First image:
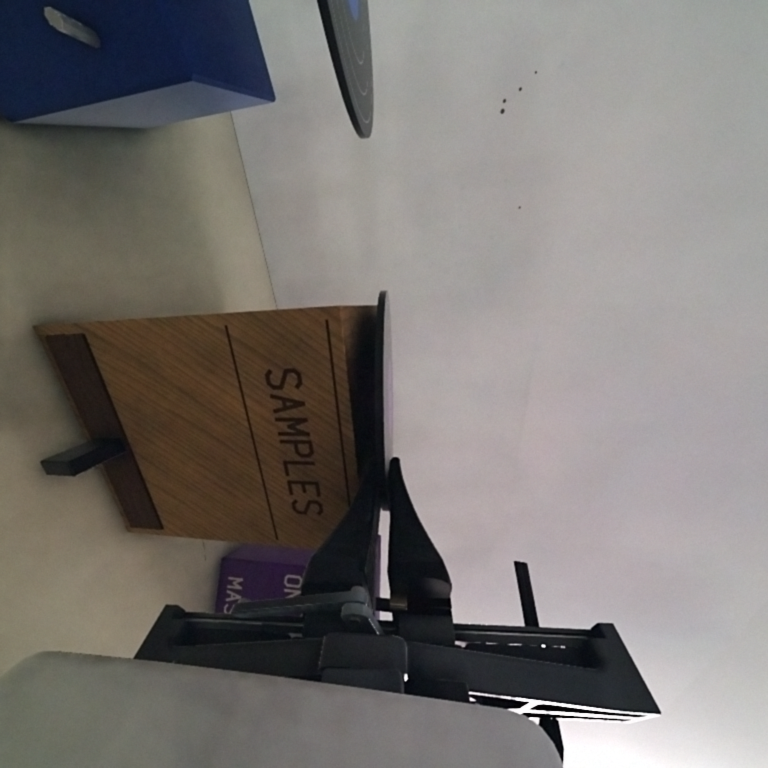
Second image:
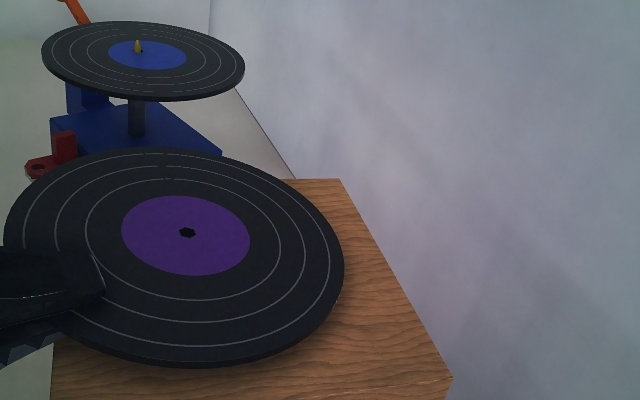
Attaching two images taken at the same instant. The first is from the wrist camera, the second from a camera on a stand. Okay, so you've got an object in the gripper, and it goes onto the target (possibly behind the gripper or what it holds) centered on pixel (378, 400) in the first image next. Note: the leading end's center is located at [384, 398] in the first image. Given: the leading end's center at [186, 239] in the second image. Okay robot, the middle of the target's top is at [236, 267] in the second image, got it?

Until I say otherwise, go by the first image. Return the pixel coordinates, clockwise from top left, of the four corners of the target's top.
[339, 304], [385, 304], [392, 436], [366, 555]
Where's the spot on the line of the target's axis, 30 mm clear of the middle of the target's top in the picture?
[413, 400]
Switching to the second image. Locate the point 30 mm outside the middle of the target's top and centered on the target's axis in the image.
[243, 215]
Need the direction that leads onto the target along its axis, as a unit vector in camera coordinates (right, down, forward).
[-0.17, 0.83, 0.54]
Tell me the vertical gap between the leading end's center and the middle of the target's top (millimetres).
10
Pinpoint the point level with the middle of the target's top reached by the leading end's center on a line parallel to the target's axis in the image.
[185, 255]
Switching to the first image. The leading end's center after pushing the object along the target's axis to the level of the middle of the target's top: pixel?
[372, 398]
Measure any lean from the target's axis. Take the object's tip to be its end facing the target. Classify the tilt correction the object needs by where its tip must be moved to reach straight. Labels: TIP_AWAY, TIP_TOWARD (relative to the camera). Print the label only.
TIP_AWAY
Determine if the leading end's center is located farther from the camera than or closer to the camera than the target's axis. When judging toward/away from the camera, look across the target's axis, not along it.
Closer
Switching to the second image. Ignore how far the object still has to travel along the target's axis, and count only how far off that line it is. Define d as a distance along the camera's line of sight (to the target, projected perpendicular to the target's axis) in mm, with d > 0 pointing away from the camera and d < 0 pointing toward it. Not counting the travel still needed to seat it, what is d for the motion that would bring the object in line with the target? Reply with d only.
-6
